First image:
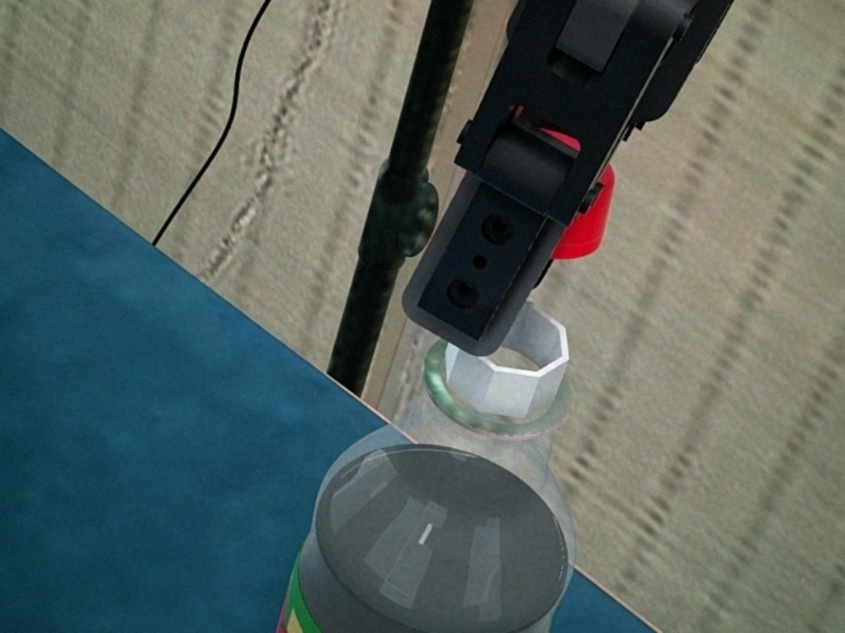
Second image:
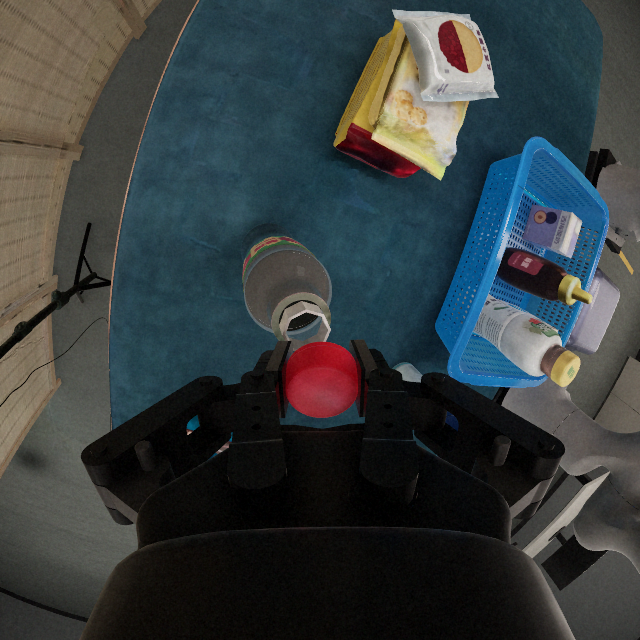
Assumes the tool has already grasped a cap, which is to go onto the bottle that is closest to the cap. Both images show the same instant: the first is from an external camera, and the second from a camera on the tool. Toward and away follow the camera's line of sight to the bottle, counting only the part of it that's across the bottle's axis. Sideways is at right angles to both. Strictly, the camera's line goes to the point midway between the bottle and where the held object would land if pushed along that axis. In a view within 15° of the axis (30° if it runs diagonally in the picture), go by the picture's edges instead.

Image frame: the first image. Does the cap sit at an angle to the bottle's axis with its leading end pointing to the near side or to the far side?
near side

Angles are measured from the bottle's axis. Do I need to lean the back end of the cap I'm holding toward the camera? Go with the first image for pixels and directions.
Yes.

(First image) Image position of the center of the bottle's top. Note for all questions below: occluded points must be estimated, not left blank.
(513, 335)

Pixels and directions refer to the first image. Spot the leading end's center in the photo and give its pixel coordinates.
(527, 223)

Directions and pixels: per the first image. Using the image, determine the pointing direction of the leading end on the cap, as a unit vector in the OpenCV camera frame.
[-0.23, 0.87, 0.45]

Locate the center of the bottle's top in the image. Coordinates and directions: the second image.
(306, 332)

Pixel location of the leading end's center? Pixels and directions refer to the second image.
(321, 370)

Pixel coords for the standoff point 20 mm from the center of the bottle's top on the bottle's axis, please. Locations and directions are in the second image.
(315, 351)

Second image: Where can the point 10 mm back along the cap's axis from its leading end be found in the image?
(321, 385)

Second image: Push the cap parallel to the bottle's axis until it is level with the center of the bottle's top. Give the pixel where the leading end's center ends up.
(307, 340)

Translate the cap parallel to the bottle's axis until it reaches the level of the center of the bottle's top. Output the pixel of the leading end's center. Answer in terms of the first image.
(492, 327)
